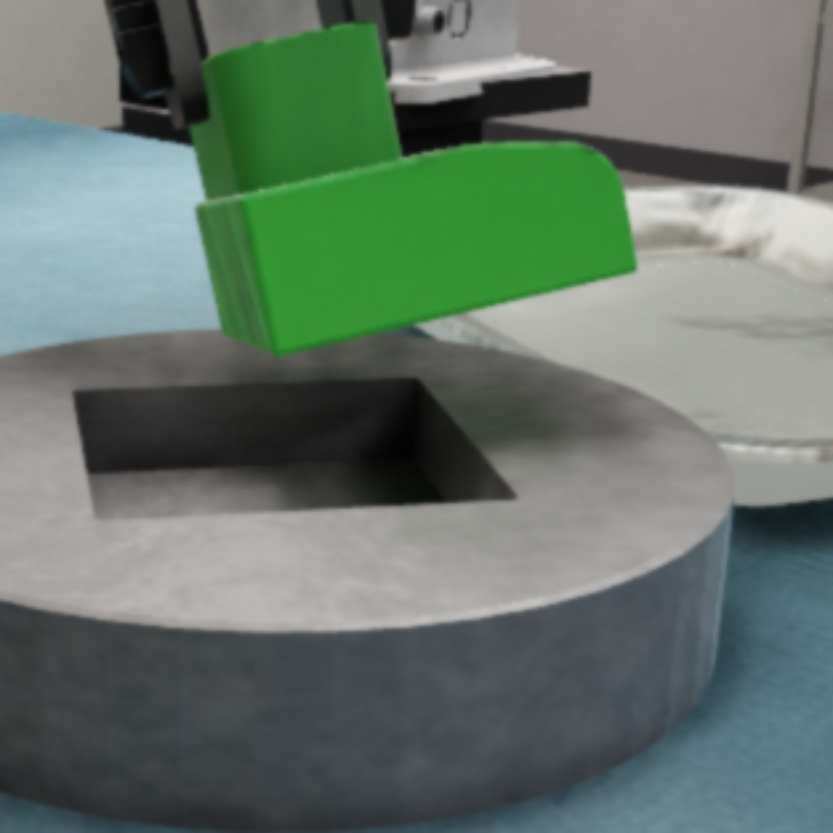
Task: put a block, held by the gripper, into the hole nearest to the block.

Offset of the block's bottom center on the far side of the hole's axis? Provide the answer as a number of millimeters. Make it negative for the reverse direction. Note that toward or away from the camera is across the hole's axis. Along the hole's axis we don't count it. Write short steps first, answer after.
Bottom at (413, 306), hole at (276, 440)
Gap along the axis ≈ 18.2 mm
Pushed straight in, it lands at (409, 402)
Its miss has a component of 41.0 px further from the camera
Scale that way ≈ 1.7 px/mm
Offset = 41.0 / 1.7 = 24.1 mm
Final answer: 24.1
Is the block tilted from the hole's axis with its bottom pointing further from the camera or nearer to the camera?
Nearer
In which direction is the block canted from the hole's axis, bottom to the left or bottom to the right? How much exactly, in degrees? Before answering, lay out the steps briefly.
Bottom at (413, 306)
30 mm back along its center line: (380, 141)
If it were straight, that would be at (420, 139)
The difference has a component of 39.2 px to the left
At about 5.65 px/mm, that's 39.2 / 5.65 = 6.9 mm
Its rear end leans asin(6.9 / 30) = 13° that way, so its bottom points to the right
Final answer: 13° right
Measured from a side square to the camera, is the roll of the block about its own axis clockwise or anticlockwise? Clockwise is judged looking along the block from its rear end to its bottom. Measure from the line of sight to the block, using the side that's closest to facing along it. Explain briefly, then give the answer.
Across its bottom, its midline runs from (246, 346) to (576, 268)
Square to the camera, that would run from (245, 342) to (584, 270)
So it's rolled about 13° anticlockwise
Final answer: Anticlockwise
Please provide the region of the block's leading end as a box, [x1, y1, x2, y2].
[222, 265, 641, 358]
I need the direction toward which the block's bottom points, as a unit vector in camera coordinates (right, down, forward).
[0.21, 0.95, 0.21]
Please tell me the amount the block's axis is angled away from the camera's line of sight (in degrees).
85
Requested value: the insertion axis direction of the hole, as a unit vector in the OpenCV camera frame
[-0.02, 0.93, 0.37]
